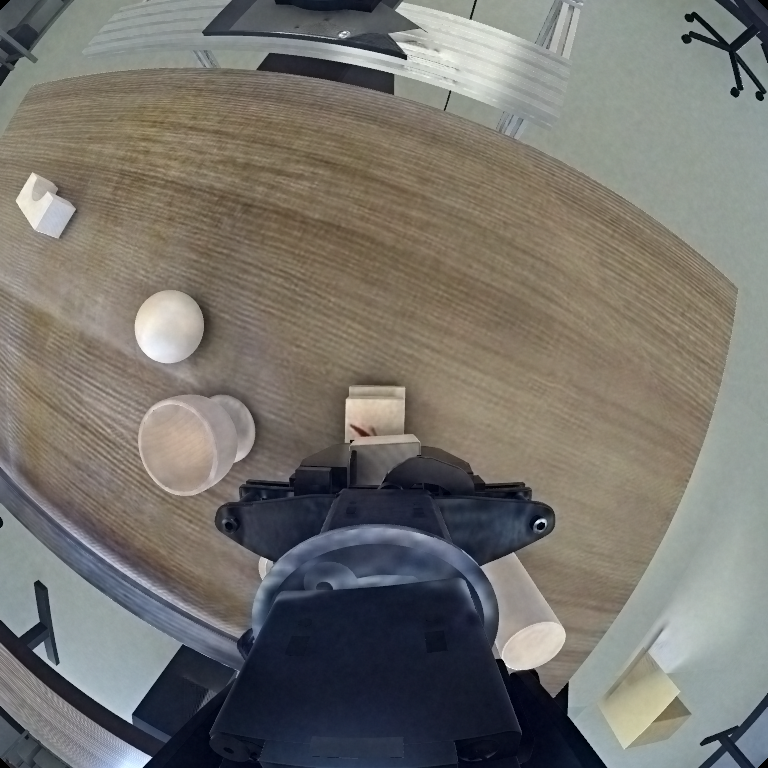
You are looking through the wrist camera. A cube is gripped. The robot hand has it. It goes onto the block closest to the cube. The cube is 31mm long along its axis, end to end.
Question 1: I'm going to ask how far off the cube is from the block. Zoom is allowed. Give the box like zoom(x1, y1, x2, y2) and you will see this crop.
zoom(280, 340, 490, 550)
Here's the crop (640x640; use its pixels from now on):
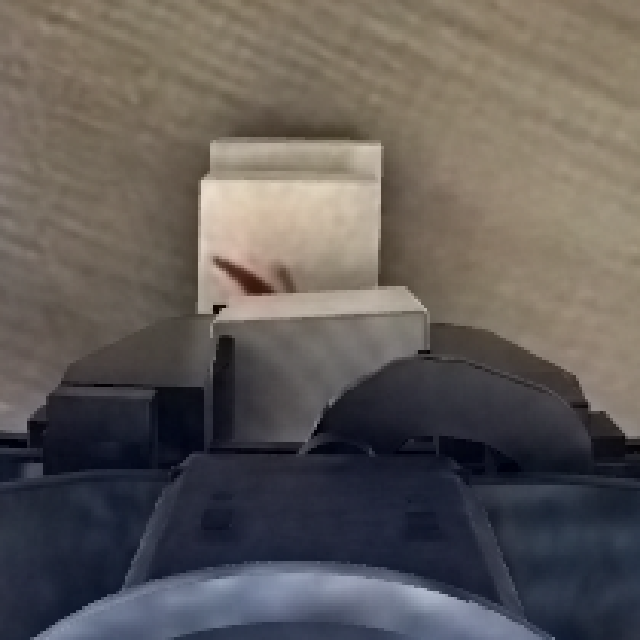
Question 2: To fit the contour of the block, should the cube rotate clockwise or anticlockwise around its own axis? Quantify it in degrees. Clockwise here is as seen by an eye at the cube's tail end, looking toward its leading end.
3° clockwise
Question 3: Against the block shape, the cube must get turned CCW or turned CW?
CW
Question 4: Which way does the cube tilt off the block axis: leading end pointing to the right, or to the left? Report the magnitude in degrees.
0°
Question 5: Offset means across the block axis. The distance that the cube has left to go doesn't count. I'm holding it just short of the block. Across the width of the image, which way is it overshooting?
To the right.
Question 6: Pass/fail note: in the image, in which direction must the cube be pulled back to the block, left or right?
Left
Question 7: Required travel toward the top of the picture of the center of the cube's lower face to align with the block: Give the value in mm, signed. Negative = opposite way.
+2
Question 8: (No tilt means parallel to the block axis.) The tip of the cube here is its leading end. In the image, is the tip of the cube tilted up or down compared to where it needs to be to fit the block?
down
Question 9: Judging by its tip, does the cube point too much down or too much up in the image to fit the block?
down
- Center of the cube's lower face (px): [318, 382]
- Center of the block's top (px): [285, 362]
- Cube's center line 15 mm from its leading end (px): [317, 401]
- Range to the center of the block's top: 18.3 cm
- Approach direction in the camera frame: [0.01, -0.05, 1.00]
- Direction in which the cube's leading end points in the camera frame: [0.01, 0.04, 1.00]
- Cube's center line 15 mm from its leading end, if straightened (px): [317, 409]
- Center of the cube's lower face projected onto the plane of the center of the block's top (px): [318, 376]
